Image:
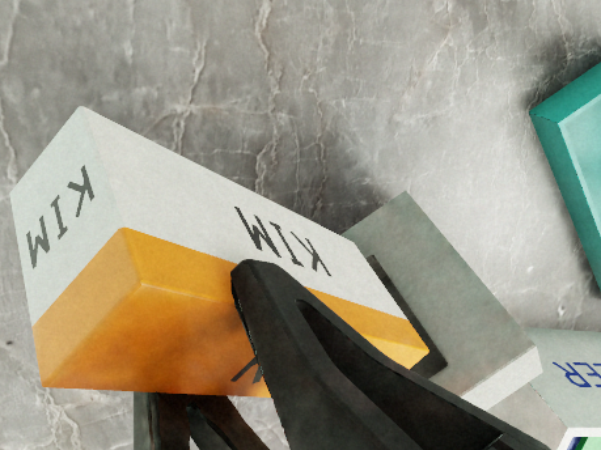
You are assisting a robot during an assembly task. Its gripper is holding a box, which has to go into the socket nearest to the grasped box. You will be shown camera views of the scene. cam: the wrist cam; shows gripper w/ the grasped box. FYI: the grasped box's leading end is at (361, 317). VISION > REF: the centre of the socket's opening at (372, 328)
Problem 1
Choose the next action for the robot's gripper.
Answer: Tilt the box's rear end 12° right and 11° up in the image, pivoting on its leading end. Then push it straight in.
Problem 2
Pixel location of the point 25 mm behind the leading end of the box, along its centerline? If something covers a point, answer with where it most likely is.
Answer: (324, 306)
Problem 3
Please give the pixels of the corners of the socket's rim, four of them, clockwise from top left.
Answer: (308, 297), (372, 253), (449, 365), (372, 417)
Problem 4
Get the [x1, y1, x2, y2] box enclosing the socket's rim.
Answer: [308, 253, 449, 417]
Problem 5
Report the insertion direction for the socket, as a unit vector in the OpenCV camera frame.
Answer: [0.37, 0.51, 0.77]
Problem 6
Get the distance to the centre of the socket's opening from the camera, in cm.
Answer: 21.6 cm
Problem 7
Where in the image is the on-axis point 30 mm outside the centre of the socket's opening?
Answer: (345, 298)
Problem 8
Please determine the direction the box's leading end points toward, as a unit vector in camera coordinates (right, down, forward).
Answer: [0.54, 0.29, 0.79]
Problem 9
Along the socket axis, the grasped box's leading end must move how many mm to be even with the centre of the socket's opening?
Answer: 12.3 mm
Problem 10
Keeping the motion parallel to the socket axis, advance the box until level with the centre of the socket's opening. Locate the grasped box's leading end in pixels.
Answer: (371, 328)
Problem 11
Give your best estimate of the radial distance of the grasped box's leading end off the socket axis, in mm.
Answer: 0.4
